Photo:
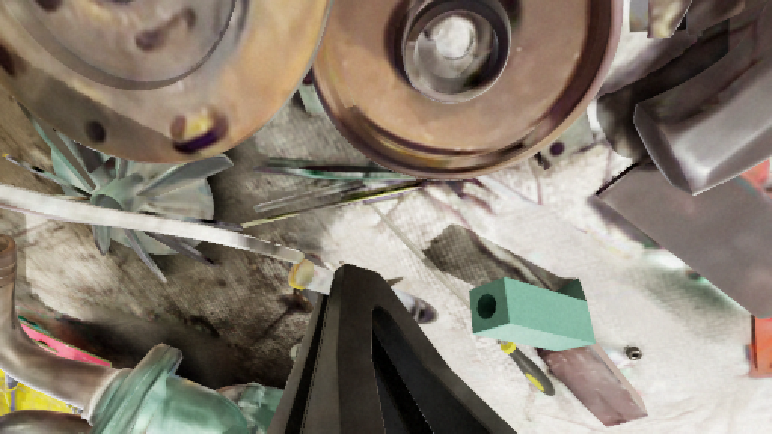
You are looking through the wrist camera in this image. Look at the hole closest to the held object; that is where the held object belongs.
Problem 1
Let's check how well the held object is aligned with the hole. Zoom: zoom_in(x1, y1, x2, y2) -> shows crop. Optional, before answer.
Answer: zoom_in(360, 214, 580, 434)
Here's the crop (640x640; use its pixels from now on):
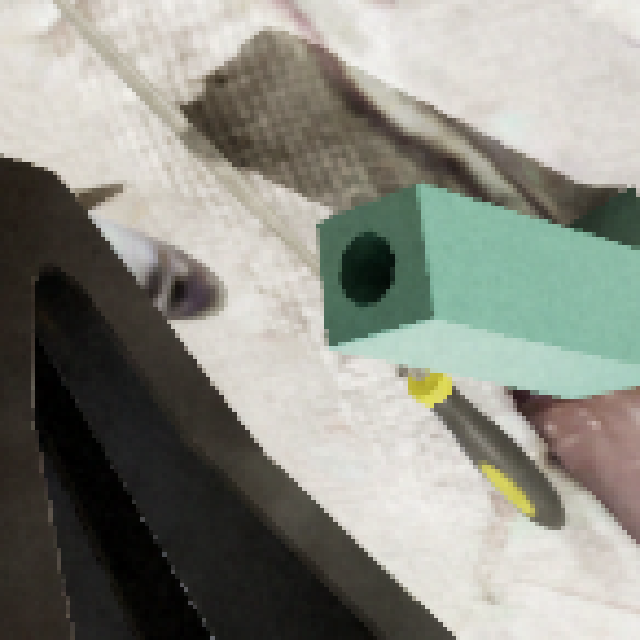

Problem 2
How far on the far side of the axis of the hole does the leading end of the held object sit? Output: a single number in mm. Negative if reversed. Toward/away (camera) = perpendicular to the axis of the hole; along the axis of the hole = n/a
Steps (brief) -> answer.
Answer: Leading end at [217, 298], hole at [366, 269]
Gap along the axis ≈ 34.9 mm
Pushed straight in, it lands at [422, 343]
Its miss has a component of 67.9 px nearer to the camera
Scale that way ≈ 5.59 px/mm
Offset = 67.9 / 5.59 = 12.1 mm
Answer: -12.1

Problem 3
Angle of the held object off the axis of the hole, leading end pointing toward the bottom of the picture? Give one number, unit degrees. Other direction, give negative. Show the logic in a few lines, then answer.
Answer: Leading end at [217, 298]
10 mm back along its center line: [155, 280]
If it were straight, that would be at [149, 284]
The difference has a component of 5.6 px toward the top of the picture
At about 9.03 px/mm, that's 5.6 / 9.03 = 0.6 mm
Its tail end leans asin(0.6 / 10) = 3° that way, so its leading end points toward the bottom of the picture
Answer: 3
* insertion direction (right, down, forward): [0.82, 0.28, 0.49]
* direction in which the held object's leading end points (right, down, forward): [0.76, 0.34, 0.56]
